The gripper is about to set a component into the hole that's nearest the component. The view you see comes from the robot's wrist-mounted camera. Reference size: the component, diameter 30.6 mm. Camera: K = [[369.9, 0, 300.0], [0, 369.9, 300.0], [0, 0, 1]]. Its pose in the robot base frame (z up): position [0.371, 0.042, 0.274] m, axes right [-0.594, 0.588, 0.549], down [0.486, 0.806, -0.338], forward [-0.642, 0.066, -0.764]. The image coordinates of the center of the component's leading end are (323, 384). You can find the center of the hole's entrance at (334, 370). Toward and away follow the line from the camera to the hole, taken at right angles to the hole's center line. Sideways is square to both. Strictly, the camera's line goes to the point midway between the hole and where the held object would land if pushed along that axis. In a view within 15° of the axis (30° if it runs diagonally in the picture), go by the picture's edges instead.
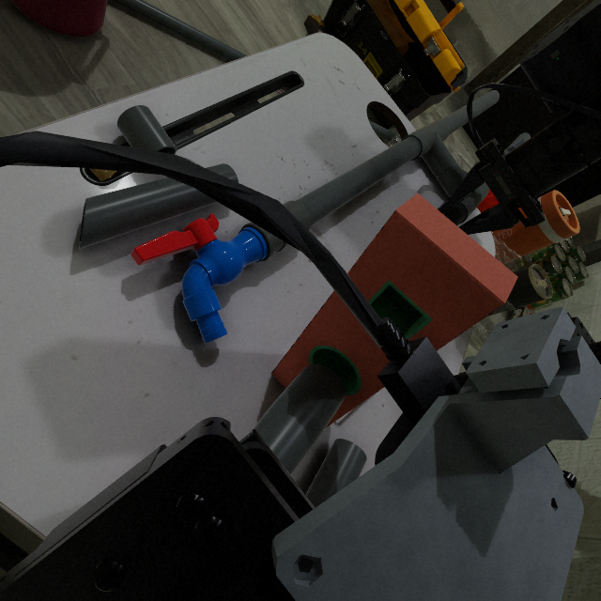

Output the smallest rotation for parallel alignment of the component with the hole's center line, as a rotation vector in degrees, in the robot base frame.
[0, 6, -1]
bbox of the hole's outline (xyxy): [312, 348, 357, 392]
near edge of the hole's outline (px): (345, 358)
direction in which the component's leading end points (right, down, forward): [0.52, -0.46, 0.72]
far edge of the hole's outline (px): (324, 382)
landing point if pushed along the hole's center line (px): (331, 375)

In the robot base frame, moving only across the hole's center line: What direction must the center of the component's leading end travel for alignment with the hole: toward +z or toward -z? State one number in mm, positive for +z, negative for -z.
5

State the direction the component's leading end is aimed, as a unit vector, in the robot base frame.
[-0.99, -0.01, -0.11]
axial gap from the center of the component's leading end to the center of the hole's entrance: 8 mm

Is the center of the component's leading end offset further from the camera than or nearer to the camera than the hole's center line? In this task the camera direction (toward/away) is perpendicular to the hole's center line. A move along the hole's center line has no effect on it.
further

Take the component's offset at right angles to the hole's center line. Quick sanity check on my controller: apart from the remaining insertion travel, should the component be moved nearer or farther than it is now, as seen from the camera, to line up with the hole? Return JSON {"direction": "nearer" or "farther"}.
{"direction": "nearer"}

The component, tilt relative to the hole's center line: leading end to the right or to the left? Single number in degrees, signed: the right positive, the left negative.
-3

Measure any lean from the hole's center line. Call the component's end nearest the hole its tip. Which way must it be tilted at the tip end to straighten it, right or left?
right

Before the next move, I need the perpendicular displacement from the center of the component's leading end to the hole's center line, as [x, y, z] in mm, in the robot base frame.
[0.0, -2.5, 5.3]

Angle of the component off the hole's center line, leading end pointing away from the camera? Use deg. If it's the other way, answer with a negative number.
6

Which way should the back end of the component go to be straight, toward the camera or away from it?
Away from the camera, by 6°.
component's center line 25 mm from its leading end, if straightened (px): (299, 412)
